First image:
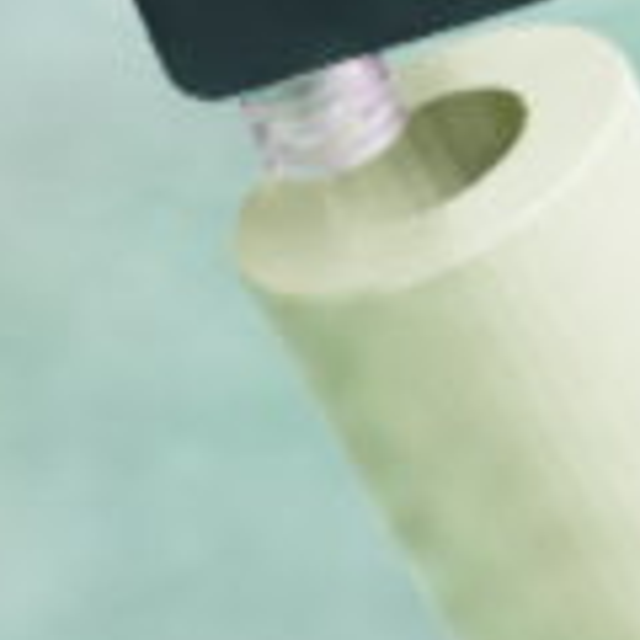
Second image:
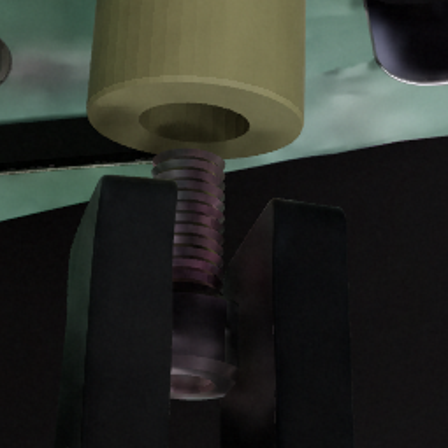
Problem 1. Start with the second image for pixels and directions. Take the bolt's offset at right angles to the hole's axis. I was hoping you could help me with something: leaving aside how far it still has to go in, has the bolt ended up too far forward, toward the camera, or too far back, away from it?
back
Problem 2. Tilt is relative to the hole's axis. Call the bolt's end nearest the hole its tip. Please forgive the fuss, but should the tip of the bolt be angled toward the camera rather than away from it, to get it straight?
Yes
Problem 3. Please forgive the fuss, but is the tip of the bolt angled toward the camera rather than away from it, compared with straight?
No
